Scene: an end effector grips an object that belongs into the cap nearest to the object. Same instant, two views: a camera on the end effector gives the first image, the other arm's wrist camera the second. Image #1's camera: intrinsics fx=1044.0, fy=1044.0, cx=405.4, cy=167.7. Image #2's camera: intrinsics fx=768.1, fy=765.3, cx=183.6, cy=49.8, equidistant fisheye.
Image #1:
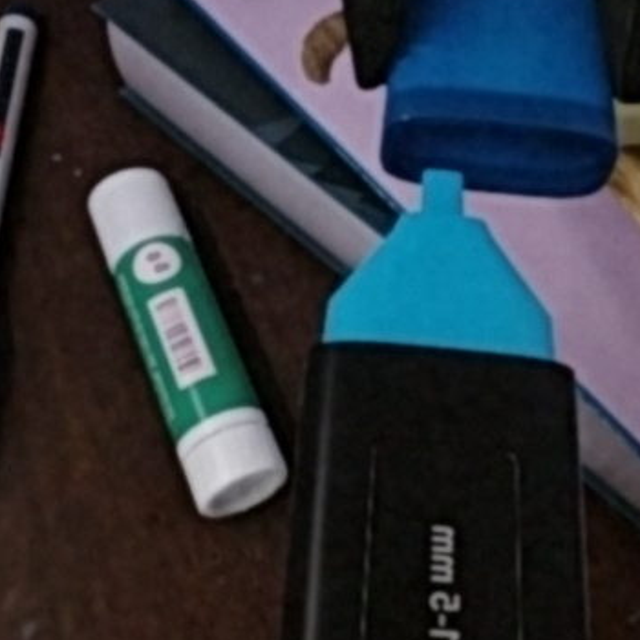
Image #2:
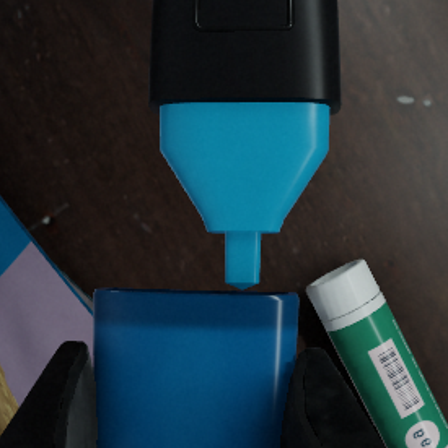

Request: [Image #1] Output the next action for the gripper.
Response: Shift the object 6.3 mm right and 1.7 mm towards the camera. Then slide it straight in.
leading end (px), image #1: [442, 170]
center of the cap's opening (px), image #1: [498, 159]
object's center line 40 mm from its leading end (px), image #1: [434, 522]
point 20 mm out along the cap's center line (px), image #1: [500, 317]
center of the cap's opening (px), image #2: [196, 292]
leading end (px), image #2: [242, 290]
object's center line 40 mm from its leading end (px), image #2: [245, 11]
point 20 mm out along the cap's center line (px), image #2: [200, 145]
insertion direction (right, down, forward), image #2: [-0.03, 0.96, -0.27]
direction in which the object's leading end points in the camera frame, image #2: [-0.03, 0.96, -0.28]
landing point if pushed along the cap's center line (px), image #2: [242, 292]
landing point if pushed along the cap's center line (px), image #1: [442, 168]
